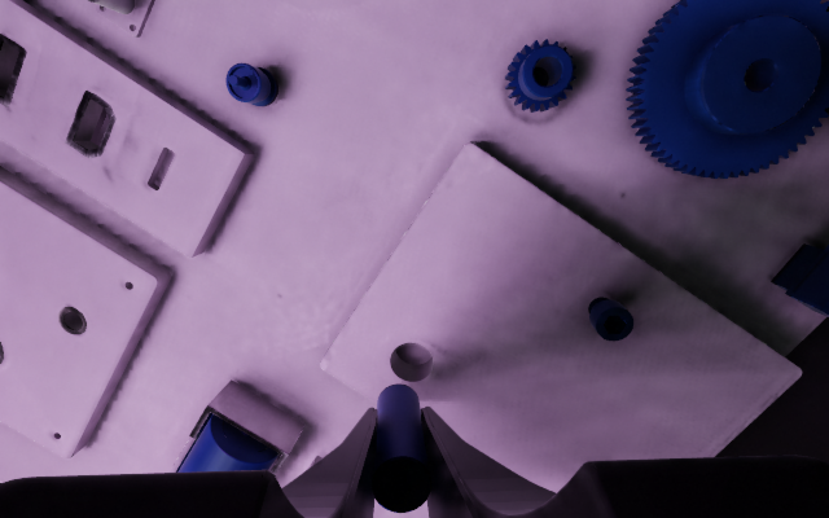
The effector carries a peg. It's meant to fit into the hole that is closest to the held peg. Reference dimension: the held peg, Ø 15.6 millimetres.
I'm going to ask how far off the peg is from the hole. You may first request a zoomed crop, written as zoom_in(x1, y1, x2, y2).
zoom_in(270, 248, 540, 518)
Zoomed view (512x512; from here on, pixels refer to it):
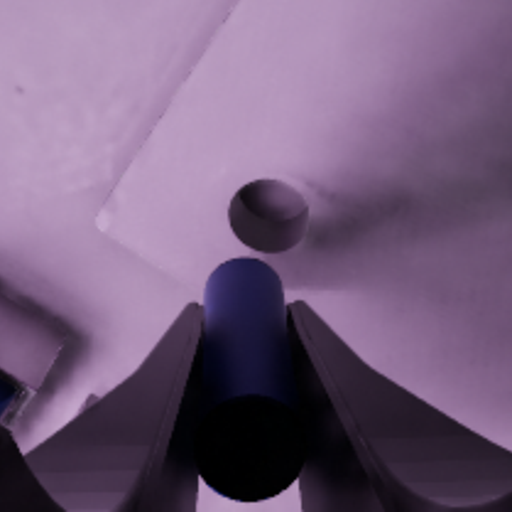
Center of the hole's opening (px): (269, 216)
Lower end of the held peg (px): (243, 294)
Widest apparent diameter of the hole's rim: 81 px
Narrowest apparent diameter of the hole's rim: 73 px
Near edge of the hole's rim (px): (276, 179)
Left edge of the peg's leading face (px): (204, 288)
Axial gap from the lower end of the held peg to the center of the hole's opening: 15.2 mm
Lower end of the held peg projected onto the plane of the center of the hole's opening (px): (252, 253)
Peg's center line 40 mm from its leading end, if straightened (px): (210, 451)
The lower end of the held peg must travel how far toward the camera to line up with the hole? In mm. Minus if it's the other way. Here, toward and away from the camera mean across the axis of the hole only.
+9.2
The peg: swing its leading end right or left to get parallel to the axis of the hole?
Right
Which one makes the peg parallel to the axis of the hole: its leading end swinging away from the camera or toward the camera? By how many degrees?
Toward, 11 degrees
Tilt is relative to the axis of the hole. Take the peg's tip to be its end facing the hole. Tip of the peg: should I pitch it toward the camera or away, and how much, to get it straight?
Toward, 11°
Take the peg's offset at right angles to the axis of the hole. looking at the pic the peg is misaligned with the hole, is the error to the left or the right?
to the left
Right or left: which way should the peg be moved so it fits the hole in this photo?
right
